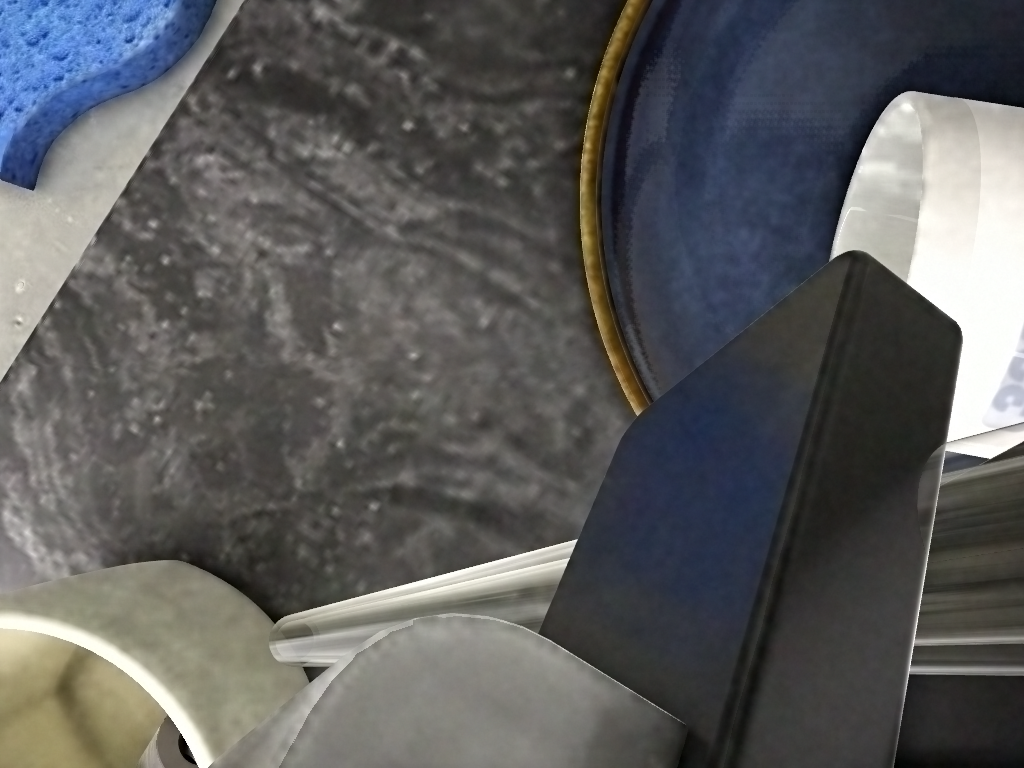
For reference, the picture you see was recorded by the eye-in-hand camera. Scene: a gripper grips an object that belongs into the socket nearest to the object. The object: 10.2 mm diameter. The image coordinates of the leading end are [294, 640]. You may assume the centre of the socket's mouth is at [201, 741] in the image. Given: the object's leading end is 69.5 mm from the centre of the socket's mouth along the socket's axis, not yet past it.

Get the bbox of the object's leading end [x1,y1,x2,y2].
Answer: [268, 614, 320, 666]
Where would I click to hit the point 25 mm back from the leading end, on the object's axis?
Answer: [316, 637]
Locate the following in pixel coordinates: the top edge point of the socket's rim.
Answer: [205, 718]
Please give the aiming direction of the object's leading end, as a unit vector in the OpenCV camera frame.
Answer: [-0.33, 0.23, 0.92]
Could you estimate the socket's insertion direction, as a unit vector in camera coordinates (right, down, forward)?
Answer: [-0.41, 0.51, 0.76]
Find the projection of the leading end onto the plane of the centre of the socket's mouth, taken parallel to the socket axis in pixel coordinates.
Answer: [221, 733]
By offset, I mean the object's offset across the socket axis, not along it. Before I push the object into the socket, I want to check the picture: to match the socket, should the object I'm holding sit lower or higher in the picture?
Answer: lower
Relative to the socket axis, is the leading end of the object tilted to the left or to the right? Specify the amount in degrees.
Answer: 3.2 deg right
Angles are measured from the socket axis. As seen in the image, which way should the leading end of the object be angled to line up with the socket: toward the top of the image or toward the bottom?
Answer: bottom
